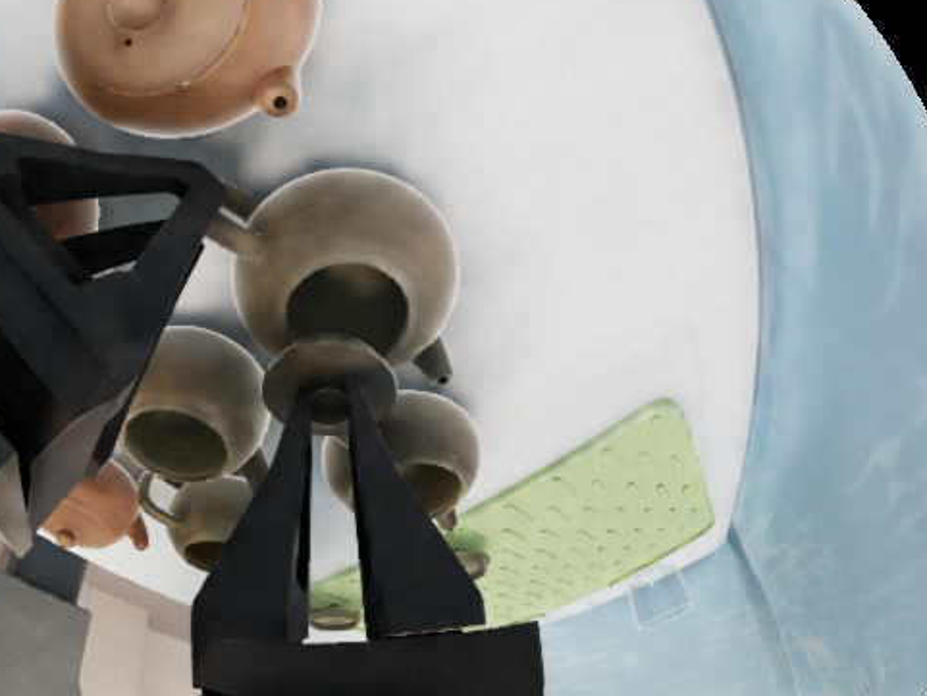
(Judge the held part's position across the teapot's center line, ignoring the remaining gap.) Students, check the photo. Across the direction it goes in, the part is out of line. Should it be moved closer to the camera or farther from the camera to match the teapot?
Closer

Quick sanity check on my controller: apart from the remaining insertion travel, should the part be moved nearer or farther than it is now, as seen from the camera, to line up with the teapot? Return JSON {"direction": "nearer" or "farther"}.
{"direction": "nearer"}

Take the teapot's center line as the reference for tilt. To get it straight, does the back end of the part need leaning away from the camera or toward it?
Toward the camera

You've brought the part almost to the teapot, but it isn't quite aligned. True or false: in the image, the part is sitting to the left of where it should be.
True

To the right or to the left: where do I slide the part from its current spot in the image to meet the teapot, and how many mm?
To the right, 6.2 mm

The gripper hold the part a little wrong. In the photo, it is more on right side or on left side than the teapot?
Left side
